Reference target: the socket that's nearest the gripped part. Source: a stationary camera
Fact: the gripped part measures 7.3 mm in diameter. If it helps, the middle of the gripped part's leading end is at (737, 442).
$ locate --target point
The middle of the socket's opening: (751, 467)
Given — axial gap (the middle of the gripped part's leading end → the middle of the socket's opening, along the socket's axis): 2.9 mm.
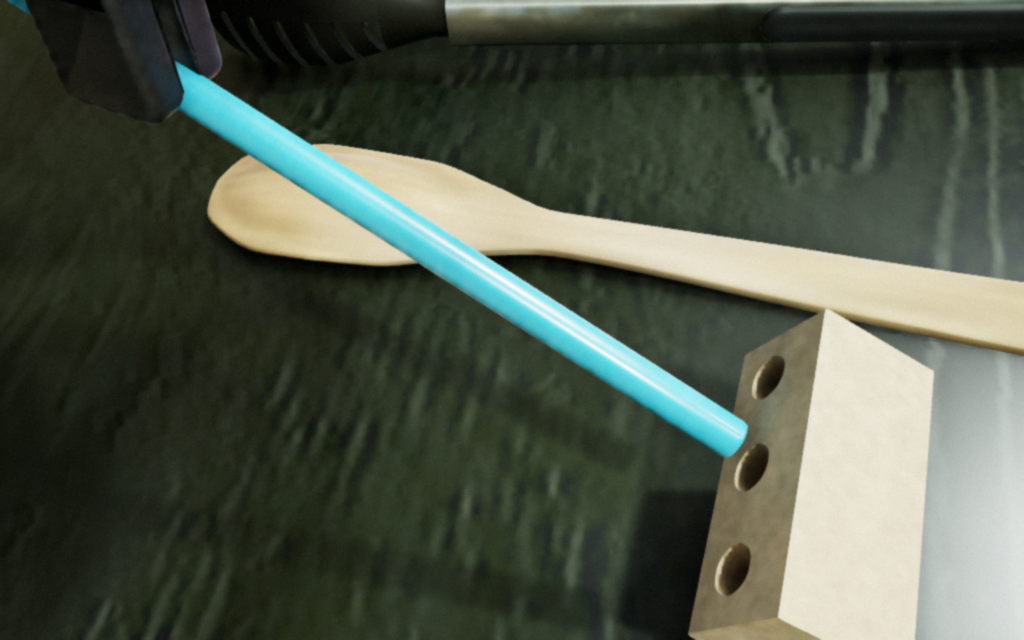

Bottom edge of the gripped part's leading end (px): (726, 460)
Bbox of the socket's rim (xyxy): [734, 443, 768, 491]
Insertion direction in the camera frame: [0.86, 0.46, 0.21]
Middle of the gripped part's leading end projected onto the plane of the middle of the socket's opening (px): (751, 449)
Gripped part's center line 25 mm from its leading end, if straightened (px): (616, 377)
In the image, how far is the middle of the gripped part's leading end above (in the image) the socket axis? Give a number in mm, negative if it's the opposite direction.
2.7
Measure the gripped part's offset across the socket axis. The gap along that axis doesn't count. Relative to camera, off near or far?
Far
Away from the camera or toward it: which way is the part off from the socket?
away
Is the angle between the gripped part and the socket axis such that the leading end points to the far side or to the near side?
Near side
